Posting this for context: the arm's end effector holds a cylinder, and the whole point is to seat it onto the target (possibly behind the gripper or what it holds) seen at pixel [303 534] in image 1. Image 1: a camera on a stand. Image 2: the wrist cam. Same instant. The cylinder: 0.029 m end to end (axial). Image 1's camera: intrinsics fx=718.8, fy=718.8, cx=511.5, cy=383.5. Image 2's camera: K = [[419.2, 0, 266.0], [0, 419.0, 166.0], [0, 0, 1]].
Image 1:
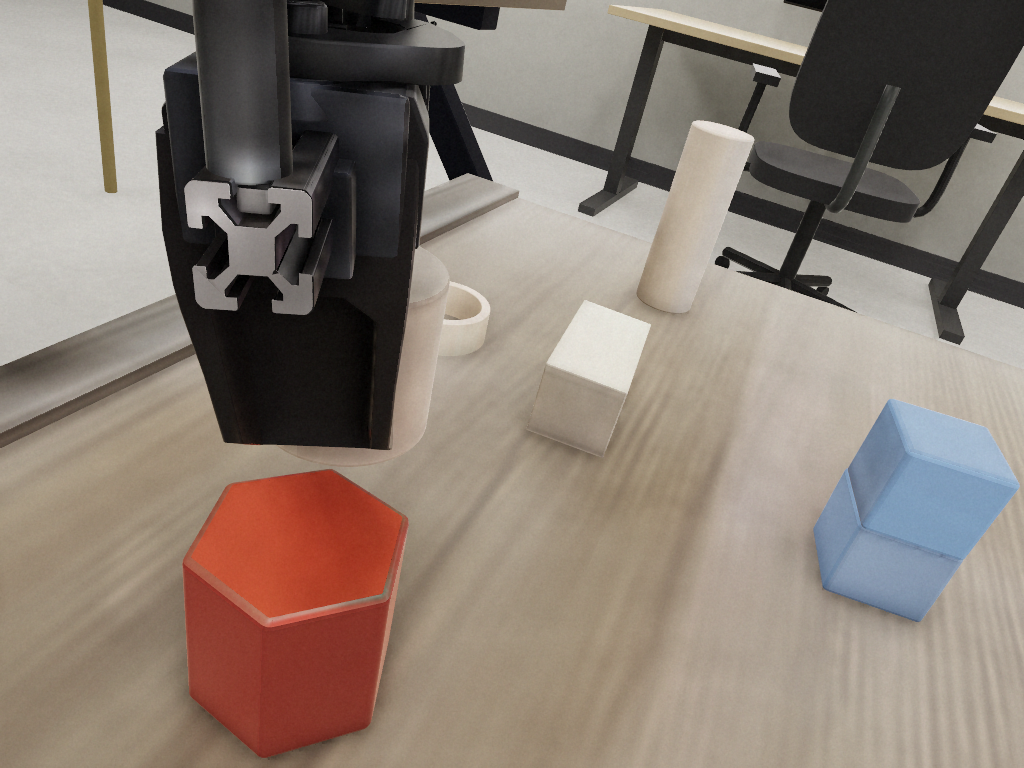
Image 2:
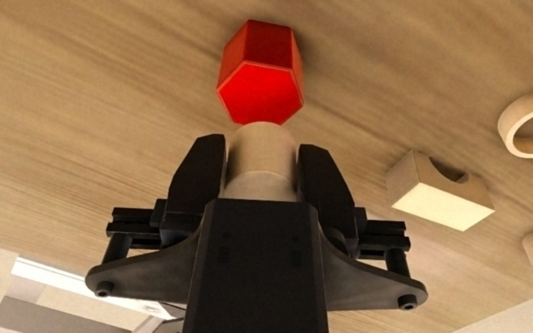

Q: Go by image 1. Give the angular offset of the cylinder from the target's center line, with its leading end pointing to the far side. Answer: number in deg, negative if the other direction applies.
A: 0

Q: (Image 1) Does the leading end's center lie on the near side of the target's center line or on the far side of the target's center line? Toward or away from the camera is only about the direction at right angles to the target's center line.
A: far side

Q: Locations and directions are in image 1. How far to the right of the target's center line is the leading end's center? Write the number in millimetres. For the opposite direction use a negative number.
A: 5

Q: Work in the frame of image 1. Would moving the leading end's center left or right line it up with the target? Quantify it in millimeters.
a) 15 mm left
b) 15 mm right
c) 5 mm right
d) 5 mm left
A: d
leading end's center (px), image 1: (344,416)
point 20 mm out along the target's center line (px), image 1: (309,452)
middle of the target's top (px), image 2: (260,98)
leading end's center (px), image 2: (262,146)
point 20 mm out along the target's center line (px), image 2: (258,126)
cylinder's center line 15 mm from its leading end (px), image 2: (261,171)
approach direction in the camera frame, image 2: [0.03, -0.72, 0.69]
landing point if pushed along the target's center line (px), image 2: (265,107)
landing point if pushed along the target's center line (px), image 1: (332,528)
